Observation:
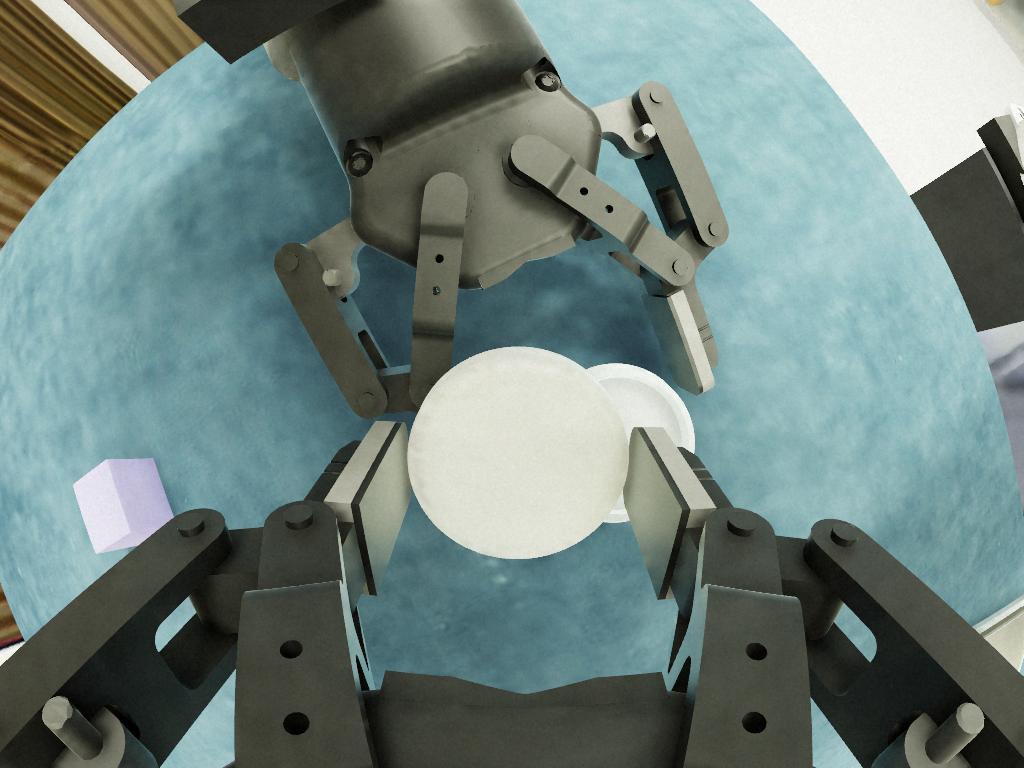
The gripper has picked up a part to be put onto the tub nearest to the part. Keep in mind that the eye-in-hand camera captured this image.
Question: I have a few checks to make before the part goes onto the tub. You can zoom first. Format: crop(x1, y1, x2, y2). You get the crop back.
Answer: crop(310, 178, 900, 768)
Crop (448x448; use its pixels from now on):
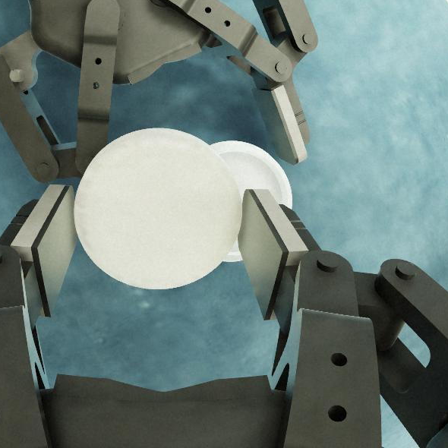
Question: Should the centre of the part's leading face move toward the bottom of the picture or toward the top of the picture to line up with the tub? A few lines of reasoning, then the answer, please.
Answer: Leading end at (157, 207), tub at (237, 202)
Gap along the axis ≈ 9.2 mm
Pushed straight on, it lands at (158, 205)
Its miss has a component of 2.2 px toward the bottom of the picture
Scale that way ≈ 2.68 px/mm
Offset = 2.2 / 2.68 = 0.8 mm
Answer: Up
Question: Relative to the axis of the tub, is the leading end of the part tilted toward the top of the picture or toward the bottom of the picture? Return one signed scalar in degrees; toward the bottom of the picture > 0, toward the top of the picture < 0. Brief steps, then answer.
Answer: Leading end at (157, 207)
10 mm back along its center line: (158, 219)
If it were straight, that would be at (157, 209)
The difference has a component of 10.0 px toward the bottom of the picture
At about 3.13 px/mm, that's 10.0 / 3.13 = 3.2 mm
Its tail end leans asin(3.2 / 10) = 19° that way, so its leading end points toward the top of the picture
Answer: -19
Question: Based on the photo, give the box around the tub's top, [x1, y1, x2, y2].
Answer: [179, 145, 291, 259]
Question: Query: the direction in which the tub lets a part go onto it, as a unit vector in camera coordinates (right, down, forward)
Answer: [0.04, 0.08, 1.00]
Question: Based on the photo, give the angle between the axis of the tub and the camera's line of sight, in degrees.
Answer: 12°
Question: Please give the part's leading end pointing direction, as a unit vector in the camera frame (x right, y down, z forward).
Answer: [-0.01, -0.24, 0.97]
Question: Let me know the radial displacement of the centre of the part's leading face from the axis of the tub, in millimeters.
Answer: 29.8 mm
